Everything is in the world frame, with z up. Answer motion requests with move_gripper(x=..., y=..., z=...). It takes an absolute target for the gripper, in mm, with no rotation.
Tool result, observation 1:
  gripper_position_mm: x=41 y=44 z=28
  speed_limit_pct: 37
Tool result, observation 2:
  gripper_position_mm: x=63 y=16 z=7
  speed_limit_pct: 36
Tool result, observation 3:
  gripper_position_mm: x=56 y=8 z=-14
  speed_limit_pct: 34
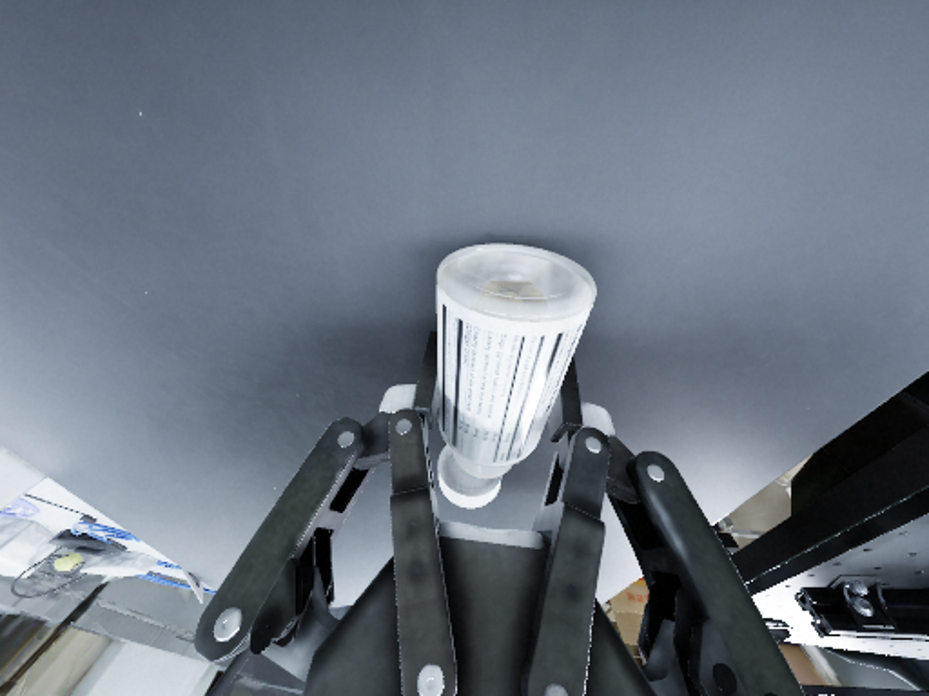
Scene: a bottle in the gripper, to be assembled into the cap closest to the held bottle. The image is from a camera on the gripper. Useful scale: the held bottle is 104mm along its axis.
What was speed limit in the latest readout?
34%

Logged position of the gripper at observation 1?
x=41 y=44 z=28
